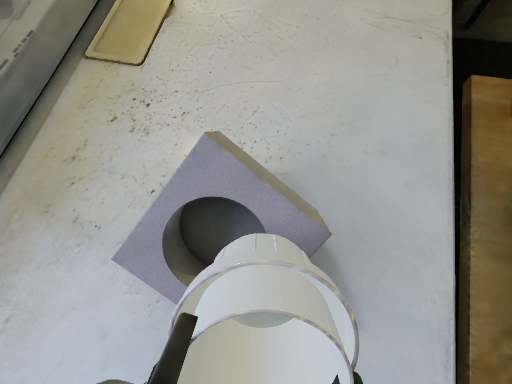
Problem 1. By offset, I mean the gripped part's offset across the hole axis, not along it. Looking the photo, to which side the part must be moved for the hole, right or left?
Left
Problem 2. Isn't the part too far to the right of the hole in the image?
Yes
